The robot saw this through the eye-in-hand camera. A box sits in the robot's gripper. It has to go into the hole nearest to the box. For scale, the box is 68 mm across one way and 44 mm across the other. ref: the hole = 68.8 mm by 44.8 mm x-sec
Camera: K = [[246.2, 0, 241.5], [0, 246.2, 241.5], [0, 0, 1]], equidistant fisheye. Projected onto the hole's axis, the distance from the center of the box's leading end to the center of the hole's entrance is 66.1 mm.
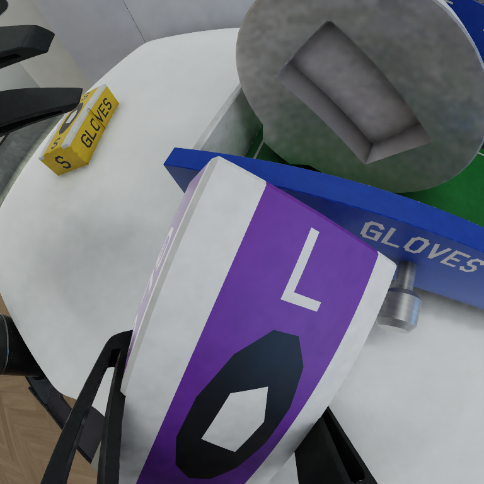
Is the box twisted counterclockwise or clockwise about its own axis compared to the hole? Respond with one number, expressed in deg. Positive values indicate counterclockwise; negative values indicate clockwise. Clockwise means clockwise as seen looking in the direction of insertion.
-1.1
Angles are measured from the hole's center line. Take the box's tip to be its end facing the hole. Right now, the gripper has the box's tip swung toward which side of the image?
Left
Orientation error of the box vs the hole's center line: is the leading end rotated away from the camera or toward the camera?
Toward
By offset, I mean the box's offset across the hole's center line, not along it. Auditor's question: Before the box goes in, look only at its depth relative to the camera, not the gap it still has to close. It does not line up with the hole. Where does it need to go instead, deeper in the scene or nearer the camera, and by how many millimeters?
Nearer the camera, 4 mm
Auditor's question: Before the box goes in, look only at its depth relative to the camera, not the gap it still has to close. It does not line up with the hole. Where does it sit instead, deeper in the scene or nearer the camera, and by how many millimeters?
Deeper in the scene, 4 mm
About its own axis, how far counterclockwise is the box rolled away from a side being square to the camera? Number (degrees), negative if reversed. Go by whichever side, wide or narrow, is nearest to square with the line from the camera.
-28.3
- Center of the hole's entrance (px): (353, 102)
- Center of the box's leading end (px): (292, 218)
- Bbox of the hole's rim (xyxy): [273, 18, 432, 164]
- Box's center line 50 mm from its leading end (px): (232, 352)
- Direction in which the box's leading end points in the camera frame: [0.40, -0.92, 0.03]
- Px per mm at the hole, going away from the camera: 1.6
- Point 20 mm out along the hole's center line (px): (341, 126)
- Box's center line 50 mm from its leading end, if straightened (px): (213, 353)
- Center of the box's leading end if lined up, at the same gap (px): (296, 214)
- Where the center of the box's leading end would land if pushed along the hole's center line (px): (349, 108)
